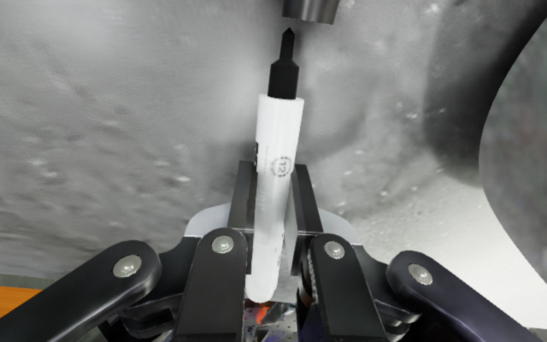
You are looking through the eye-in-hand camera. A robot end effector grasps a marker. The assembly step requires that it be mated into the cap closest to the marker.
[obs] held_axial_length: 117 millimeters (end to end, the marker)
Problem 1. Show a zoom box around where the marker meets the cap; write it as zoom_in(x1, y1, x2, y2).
zoom_in(210, 0, 340, 130)
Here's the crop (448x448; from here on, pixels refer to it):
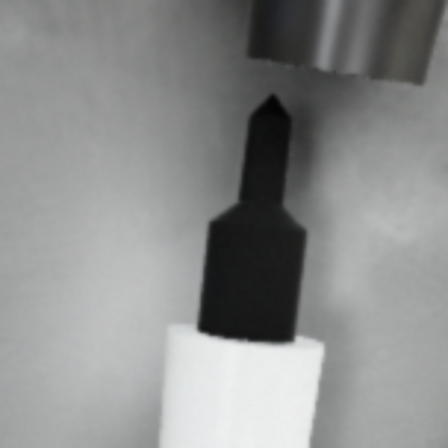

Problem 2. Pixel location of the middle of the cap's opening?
(334, 72)

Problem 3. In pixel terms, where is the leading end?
(273, 92)

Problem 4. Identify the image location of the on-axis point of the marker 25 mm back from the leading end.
(241, 376)

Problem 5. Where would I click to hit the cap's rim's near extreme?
(336, 71)

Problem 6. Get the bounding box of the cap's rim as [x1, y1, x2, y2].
[275, 62, 393, 81]

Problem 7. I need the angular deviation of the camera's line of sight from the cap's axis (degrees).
90 deg

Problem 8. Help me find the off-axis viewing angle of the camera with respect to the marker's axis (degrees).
81 deg

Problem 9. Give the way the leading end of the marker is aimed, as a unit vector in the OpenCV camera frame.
[0.10, -0.91, -0.41]

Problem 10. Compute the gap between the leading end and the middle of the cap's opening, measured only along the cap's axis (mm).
2 mm

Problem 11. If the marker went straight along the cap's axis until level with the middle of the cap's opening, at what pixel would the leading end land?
(277, 63)

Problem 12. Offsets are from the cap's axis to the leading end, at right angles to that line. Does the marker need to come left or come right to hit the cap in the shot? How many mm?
Right, 5 mm

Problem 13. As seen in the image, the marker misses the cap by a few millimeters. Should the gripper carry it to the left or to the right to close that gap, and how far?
To the right, 5 mm

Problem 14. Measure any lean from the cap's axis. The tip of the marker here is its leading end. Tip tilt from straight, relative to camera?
10° away from the camera.

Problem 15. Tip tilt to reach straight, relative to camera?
10° toward the camera.

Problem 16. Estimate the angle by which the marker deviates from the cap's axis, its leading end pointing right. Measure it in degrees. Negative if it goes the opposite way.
-2
